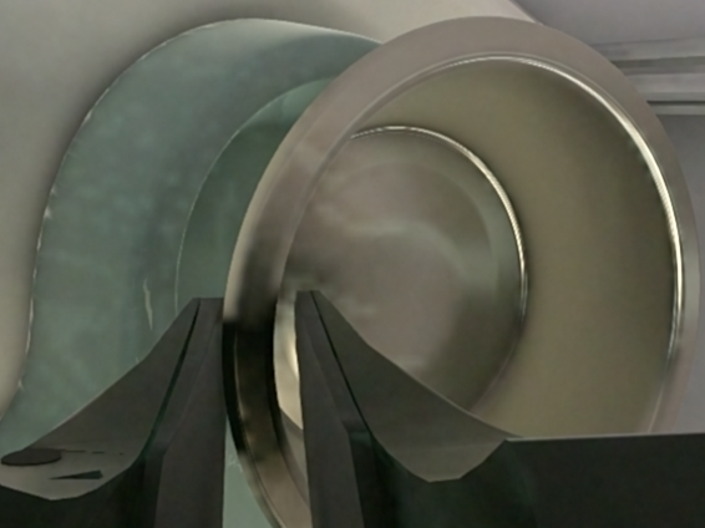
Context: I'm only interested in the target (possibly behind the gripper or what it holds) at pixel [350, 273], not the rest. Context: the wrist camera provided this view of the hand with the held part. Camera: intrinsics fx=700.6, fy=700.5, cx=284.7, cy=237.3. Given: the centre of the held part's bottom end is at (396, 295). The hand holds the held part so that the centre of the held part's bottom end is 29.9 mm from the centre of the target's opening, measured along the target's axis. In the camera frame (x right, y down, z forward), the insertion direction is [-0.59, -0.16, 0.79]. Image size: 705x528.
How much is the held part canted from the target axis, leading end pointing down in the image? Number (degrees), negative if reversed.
2
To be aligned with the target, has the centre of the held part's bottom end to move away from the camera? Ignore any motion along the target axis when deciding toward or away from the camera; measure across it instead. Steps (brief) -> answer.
Leading end at (396, 295), target at (350, 273)
Gap along the axis ≈ 29.9 mm
Pushed straight in, it lands at (327, 274)
Its miss has a component of 22.2 px towards the camera
Scale that way ≈ 2.35 px/mm
Offset = 22.2 / 2.35 = 9.4 mm
Answer: yes
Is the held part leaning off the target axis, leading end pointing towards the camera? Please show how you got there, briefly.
Leading end at (396, 295)
30 mm back along its center line: (467, 313)
If it were straight, that would be at (483, 322)
The difference has a component of 15.8 px towards the camera
At about 2.56 px/mm, that's 15.8 / 2.56 = 6.2 mm
Its tail end leans asin(6.2 / 30) = 12° that way, so its leading end points away from the camera
Answer: no
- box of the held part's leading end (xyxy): [238, 123, 524, 463]
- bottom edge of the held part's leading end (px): (349, 462)
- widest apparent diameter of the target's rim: 397 px
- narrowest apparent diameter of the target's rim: 291 px
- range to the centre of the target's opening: 22.5 cm
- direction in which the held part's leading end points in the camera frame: [-0.43, -0.07, 0.90]
